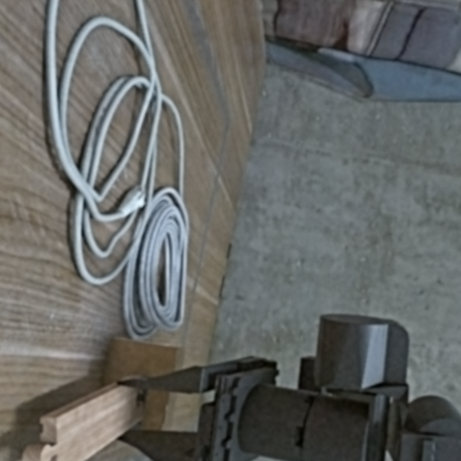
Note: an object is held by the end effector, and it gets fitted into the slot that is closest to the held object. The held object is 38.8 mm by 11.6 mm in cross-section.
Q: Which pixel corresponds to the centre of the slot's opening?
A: (137, 403)
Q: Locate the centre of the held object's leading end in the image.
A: (136, 397)
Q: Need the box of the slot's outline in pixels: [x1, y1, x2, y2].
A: [125, 379, 148, 426]
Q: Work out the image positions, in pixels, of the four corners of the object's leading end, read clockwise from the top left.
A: (130, 375), (143, 374), (143, 419), (130, 419)
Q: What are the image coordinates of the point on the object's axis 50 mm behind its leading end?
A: (113, 410)
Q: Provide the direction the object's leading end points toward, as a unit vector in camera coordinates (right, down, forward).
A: [-0.01, 0.05, 1.00]
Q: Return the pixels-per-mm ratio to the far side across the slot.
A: 1.2
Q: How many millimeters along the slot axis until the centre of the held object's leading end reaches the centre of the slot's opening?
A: Unclear at this size: roughly 0 to 44 mm. A closer look would help.
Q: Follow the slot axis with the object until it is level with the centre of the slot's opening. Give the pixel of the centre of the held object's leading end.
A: (139, 396)
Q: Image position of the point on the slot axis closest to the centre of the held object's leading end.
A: (134, 404)
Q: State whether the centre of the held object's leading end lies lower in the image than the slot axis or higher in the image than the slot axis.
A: higher
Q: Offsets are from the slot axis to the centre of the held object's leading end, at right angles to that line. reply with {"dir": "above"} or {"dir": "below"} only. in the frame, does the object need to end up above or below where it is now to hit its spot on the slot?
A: {"dir": "below"}
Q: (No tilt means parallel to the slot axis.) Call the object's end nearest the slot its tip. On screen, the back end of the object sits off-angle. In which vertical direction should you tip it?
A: Up
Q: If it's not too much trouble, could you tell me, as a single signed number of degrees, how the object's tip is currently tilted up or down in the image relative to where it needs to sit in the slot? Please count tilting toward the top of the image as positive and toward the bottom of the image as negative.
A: +5°
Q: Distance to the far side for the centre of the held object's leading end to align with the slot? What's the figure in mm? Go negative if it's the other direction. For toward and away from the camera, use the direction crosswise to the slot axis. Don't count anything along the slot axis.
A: 3.6
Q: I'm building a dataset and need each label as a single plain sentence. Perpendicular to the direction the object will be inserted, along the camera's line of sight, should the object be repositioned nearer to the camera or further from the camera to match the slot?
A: It should be repositioned further from the camera.
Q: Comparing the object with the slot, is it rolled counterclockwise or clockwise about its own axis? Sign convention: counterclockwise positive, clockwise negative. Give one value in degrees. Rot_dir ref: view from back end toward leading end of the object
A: 10
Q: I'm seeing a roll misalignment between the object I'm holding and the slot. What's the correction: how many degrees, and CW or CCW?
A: 10° CW
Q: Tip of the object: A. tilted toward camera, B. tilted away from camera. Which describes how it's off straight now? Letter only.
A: A
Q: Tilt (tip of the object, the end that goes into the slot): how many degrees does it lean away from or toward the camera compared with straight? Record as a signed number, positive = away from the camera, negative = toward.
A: -5°
